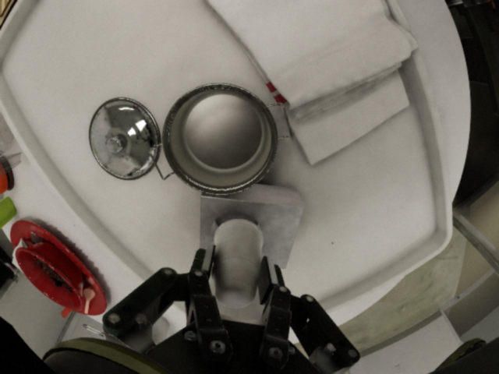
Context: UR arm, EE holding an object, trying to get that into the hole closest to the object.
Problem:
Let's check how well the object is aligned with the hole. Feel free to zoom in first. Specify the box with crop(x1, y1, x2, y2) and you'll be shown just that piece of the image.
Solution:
crop(140, 180, 310, 350)
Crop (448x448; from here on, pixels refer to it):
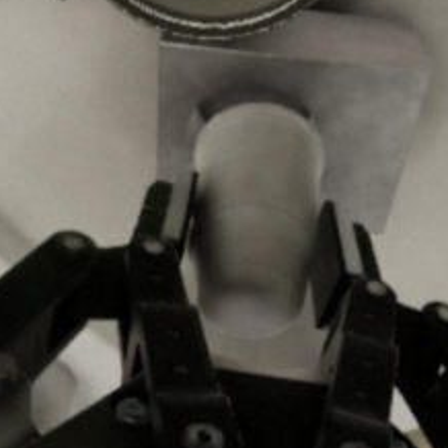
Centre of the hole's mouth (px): (251, 138)
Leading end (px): (259, 157)
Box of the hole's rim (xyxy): [186, 83, 317, 186]
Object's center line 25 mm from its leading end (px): (257, 202)
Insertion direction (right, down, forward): [-0.01, -0.44, 0.90]
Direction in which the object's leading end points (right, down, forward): [-0.01, -0.38, 0.92]
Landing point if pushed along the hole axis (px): (260, 129)
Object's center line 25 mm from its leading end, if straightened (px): (256, 206)
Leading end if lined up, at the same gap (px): (249, 166)
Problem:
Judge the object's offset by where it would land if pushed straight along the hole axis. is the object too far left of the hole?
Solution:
no
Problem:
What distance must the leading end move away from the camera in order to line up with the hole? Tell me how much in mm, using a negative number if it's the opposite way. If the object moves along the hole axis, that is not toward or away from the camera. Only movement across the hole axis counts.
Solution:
4.6
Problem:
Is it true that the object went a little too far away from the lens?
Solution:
No
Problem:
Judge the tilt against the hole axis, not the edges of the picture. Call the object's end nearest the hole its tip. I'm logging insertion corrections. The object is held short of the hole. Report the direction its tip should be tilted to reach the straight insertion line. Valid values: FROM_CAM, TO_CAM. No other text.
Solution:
TO_CAM
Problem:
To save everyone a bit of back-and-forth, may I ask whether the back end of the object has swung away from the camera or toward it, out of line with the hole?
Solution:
Toward
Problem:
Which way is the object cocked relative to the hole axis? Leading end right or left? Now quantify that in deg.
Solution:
0.1° left
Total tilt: 3.7°
